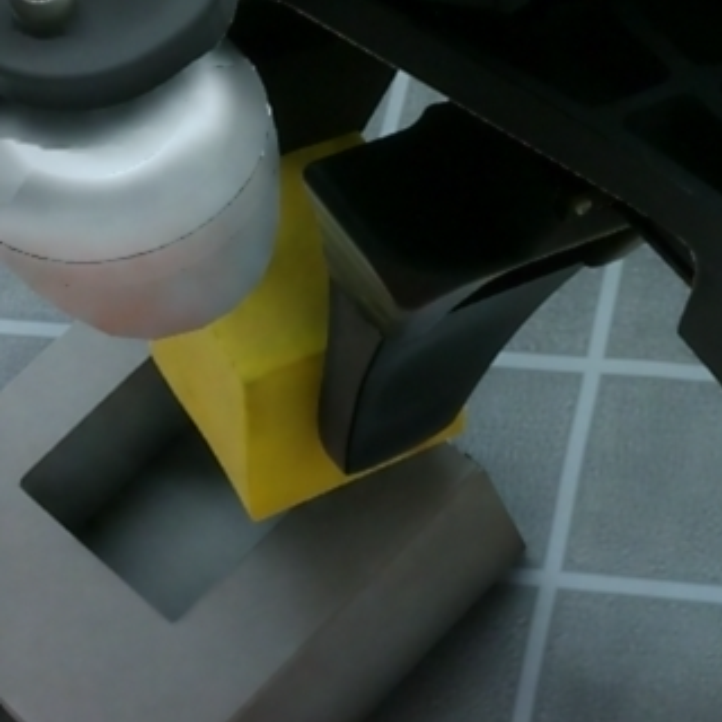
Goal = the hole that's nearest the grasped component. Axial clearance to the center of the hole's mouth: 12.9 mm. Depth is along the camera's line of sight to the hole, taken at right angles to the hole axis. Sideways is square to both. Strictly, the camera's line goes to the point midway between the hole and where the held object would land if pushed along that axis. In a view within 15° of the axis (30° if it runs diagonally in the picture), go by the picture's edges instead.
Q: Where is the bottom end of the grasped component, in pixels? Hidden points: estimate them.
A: (307, 393)
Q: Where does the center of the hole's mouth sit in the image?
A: (185, 462)
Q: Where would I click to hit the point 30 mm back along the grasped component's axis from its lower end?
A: (303, 274)
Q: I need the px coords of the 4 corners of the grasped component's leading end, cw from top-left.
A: (150, 353), (360, 268), (465, 432), (249, 528)
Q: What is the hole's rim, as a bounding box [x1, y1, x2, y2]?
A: [15, 307, 359, 630]
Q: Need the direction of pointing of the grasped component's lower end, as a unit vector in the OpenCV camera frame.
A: [-0.08, 0.57, 0.82]
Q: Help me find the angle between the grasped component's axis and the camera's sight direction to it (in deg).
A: 33.4°
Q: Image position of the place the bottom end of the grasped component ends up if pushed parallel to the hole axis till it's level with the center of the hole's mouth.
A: (332, 432)
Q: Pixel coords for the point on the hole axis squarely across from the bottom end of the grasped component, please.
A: (155, 424)
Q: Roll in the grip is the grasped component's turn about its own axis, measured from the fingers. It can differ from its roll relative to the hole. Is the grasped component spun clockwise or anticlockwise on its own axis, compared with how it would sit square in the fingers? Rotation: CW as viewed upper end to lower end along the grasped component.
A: Clockwise
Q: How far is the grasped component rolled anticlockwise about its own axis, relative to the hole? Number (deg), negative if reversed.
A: -15.3
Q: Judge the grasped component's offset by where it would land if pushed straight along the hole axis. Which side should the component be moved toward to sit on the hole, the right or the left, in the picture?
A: left
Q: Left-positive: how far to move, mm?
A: 21.0 mm
